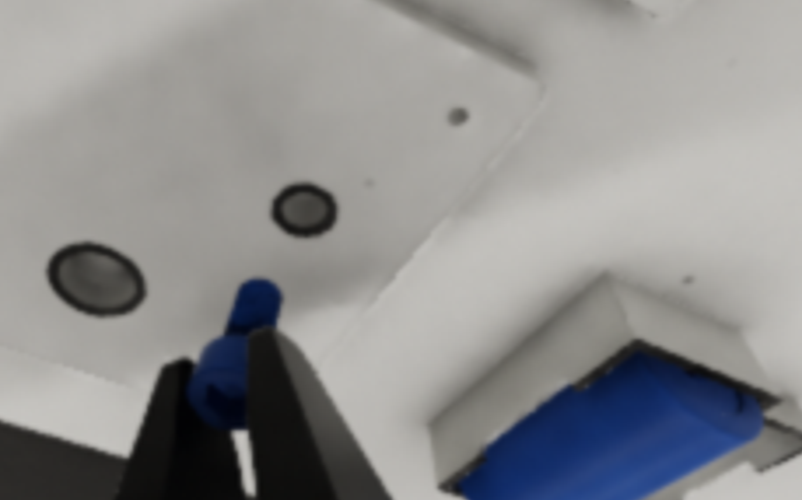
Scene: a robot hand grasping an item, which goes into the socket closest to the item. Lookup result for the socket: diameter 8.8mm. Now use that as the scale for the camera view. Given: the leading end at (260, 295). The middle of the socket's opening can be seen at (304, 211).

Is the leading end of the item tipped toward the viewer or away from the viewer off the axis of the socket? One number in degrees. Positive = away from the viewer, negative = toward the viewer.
10

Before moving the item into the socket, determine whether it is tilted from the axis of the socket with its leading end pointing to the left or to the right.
right

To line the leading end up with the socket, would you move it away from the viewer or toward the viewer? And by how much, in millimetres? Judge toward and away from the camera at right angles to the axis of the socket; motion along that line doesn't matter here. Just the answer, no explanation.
toward, 7.4 mm

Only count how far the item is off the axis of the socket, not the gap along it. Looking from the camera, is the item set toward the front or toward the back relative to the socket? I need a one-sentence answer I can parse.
It is set toward the back.
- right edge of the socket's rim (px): (327, 212)
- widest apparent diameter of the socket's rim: 46 px
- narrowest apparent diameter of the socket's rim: 37 px
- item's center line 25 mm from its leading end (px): (233, 384)
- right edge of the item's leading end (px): (282, 297)
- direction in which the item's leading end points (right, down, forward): [0.18, -0.55, 0.82]
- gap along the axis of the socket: 16.3 mm
